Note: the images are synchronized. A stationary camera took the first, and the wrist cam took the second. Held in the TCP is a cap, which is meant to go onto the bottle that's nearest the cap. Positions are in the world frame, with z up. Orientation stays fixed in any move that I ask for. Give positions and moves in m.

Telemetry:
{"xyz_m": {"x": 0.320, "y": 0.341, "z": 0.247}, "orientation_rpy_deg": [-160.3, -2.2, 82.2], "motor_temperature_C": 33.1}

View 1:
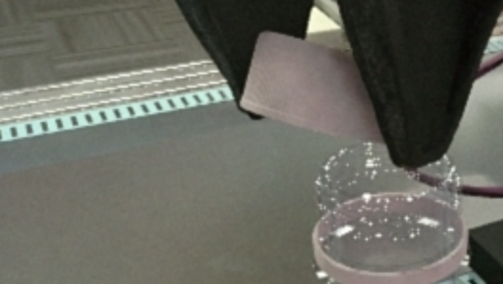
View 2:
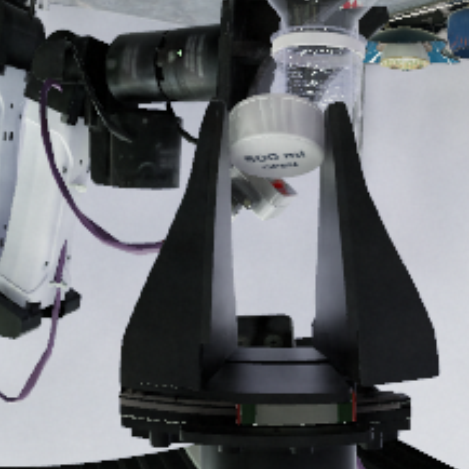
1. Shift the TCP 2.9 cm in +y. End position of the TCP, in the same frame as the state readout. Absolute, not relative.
{"x": 0.320, "y": 0.370, "z": 0.247}
